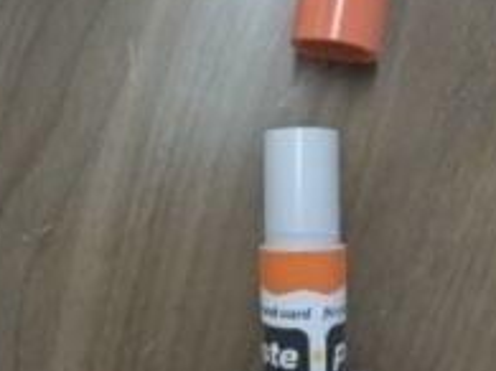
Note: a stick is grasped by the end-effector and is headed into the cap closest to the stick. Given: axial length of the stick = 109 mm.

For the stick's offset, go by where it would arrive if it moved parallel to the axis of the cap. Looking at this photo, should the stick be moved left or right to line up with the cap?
It should be moved right.
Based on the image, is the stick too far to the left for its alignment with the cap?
Yes
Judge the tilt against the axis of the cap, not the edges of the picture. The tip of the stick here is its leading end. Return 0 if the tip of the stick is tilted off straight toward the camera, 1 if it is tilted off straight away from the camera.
1
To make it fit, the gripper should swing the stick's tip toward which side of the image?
Right
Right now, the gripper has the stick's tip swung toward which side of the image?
Left
